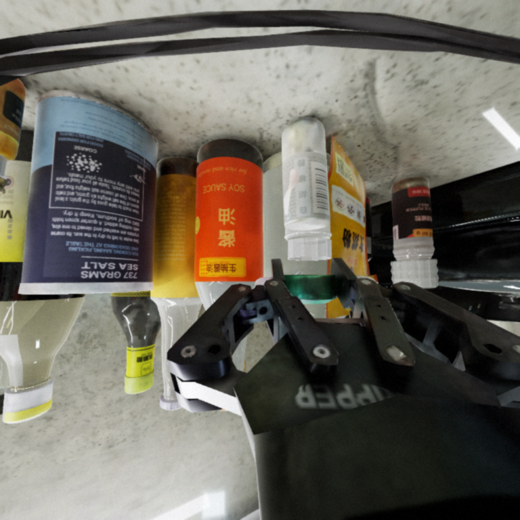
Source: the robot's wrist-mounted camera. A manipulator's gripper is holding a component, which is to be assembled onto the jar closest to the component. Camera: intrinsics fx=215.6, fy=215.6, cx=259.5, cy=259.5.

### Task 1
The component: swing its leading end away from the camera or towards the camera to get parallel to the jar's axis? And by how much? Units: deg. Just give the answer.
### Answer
Away, 2 deg
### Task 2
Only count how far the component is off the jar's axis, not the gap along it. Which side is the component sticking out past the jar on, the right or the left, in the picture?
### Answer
left
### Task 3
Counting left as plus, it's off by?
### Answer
1.7 mm
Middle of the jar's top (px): (308, 258)
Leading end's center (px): (306, 274)
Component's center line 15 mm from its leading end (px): (307, 295)
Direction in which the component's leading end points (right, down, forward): [-0.01, -1.00, 0.06]
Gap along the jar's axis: 13.7 mm
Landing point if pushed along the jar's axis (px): (306, 256)
